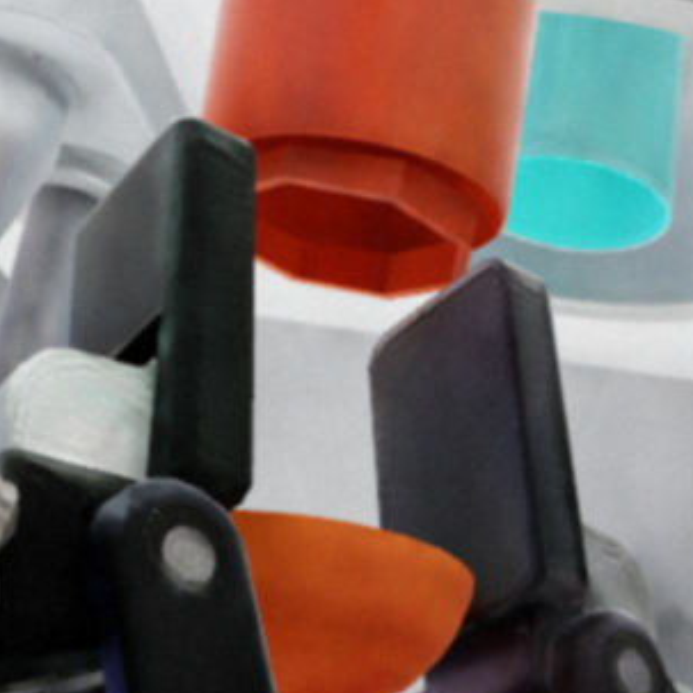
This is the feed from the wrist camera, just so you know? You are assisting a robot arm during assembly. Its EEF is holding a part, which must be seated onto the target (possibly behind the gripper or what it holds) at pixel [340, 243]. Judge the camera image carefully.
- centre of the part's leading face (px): [284, 564]
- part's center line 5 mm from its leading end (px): [277, 616]
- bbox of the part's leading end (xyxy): [94, 499, 472, 615]
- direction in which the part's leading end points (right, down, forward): [0.11, -0.95, 0.31]
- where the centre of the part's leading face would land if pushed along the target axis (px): [364, 197]
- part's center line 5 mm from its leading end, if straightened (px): [272, 616]
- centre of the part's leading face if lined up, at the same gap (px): [265, 581]
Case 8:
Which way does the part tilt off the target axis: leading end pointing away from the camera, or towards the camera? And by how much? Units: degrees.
6° away
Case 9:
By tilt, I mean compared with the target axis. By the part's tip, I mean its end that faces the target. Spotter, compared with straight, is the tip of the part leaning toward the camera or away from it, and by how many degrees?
Away from the camera, 6°
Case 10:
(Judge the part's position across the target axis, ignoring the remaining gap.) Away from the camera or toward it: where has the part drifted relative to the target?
Toward it
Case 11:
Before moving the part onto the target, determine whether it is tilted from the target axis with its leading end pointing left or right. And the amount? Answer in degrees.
5° left
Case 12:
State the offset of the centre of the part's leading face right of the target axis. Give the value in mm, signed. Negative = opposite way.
1.4
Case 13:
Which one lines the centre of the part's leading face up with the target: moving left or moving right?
left
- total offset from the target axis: 12.7 mm
